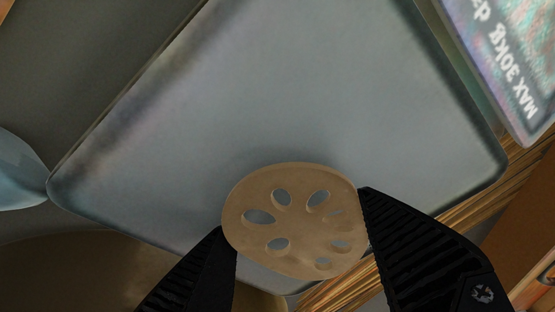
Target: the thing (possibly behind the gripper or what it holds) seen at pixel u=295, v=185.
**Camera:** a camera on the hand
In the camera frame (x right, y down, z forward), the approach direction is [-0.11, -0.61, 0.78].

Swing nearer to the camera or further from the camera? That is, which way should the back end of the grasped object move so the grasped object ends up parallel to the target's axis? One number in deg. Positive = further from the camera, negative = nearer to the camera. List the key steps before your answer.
If it were straight, the grasped object would be seen about 52° from end-on
It's seen about 46° from end-on
Its back end leans 52 - 46 = 6° nearer to the camera, so its leading end points further from the camera
Final answer: 6

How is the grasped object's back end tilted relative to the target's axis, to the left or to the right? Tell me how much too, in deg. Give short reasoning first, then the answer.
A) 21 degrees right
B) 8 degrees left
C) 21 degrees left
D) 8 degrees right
Leading end at [299, 225]
10 mm back along its center line: [300, 243]
If it were straight, that would be at [303, 245]
The difference has a component of 3.4 px to the left
At about 2.46 px/mm, that's 3.4 / 2.46 = 1.4 mm
Its back end leans asin(1.4 / 10) = 8° that way, so its leading end points to the right
Final answer: B

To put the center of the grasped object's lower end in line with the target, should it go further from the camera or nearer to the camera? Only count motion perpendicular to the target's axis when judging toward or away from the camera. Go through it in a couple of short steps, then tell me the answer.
Leading end at [299, 225], target at [295, 185]
Gap along the axis ≈ 15.4 mm
Pushed straight on, it lands at [294, 199]
Its miss has a component of 14.3 px further from the camera
Scale that way ≈ 1.52 px/mm
Offset = 14.3 / 1.52 = 9.4 mm
Final answer: Nearer
